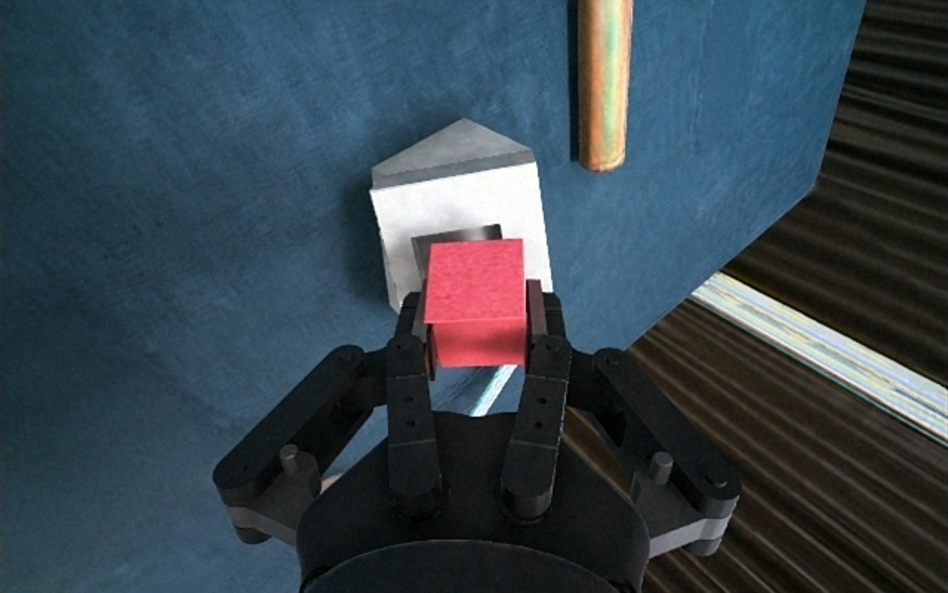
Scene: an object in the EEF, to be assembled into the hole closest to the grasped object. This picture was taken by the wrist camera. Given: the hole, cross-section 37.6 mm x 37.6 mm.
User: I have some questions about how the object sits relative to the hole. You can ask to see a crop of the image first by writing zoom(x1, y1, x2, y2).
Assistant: zoom(370, 150, 640, 420)
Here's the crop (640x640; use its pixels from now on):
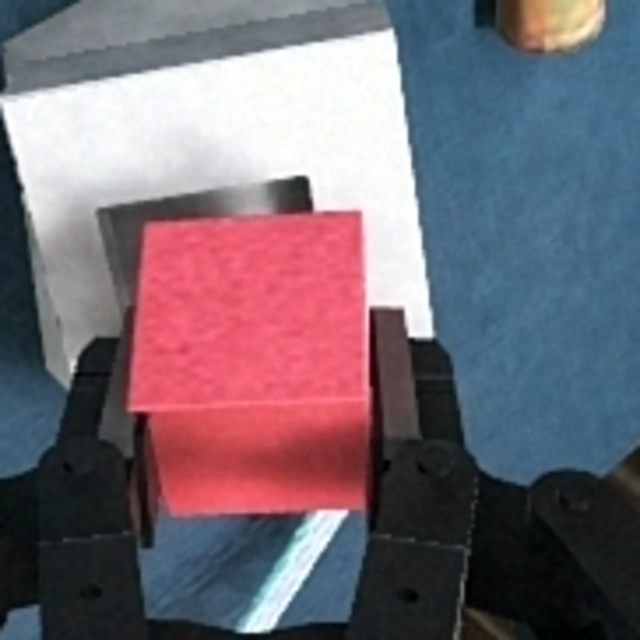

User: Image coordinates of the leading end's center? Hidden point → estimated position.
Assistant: (264, 279)

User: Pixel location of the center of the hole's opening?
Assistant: (220, 290)

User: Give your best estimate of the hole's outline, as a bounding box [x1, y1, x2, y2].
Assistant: [94, 174, 340, 397]

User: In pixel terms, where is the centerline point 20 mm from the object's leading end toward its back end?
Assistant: (262, 379)

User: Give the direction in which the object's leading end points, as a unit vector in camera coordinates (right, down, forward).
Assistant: [0.03, -0.84, 0.55]

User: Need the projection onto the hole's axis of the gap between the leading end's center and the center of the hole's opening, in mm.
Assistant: 10.4

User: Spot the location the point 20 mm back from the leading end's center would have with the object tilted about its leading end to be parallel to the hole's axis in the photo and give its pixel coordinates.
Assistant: (261, 329)

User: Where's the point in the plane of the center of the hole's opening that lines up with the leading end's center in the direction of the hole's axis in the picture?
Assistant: (265, 256)

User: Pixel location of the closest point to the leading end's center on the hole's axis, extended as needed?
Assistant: (217, 314)

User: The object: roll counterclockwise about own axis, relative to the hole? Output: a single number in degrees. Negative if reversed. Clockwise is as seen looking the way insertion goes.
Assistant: -4

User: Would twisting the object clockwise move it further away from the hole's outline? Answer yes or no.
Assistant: Yes

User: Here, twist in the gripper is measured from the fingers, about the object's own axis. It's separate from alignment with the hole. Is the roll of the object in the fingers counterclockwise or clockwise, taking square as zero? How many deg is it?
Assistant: 6° counterclockwise

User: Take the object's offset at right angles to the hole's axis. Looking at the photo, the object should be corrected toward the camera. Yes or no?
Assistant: No

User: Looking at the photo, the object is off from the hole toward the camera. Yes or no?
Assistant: Yes

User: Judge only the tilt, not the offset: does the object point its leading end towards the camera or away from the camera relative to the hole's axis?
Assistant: Towards

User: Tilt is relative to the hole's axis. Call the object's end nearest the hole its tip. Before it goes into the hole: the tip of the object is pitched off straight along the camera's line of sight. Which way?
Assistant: Toward the lens

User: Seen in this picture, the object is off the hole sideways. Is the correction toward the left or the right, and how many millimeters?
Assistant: Toward the left, 7.4 mm

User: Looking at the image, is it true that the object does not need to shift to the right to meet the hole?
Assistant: Yes

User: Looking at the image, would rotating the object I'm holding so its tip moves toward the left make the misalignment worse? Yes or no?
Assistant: Yes

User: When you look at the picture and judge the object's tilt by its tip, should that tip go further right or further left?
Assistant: The tip should go further right.
